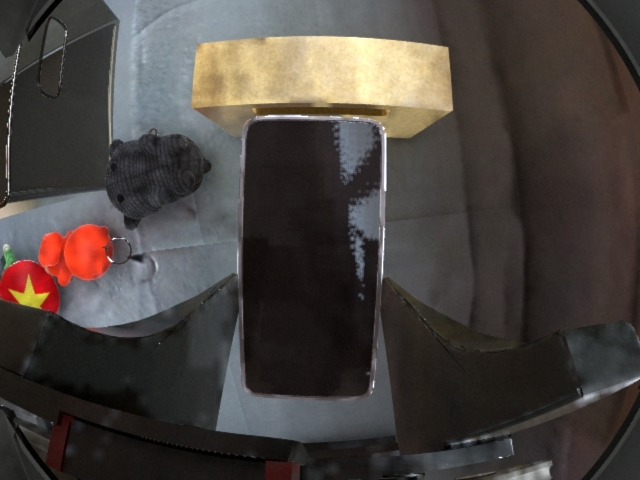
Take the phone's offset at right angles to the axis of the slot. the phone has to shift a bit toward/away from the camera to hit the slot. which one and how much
away, 14 mm

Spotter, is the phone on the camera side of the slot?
Yes

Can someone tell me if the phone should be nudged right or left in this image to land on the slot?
It should be nudged right.

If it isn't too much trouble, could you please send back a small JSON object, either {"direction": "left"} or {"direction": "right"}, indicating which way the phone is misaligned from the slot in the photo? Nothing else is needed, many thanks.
{"direction": "left"}

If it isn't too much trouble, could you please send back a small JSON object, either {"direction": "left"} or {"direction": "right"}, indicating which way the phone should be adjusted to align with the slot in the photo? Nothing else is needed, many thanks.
{"direction": "right"}

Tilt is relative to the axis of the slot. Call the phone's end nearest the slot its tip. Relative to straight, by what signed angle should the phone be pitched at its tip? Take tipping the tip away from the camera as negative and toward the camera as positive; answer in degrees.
+4°
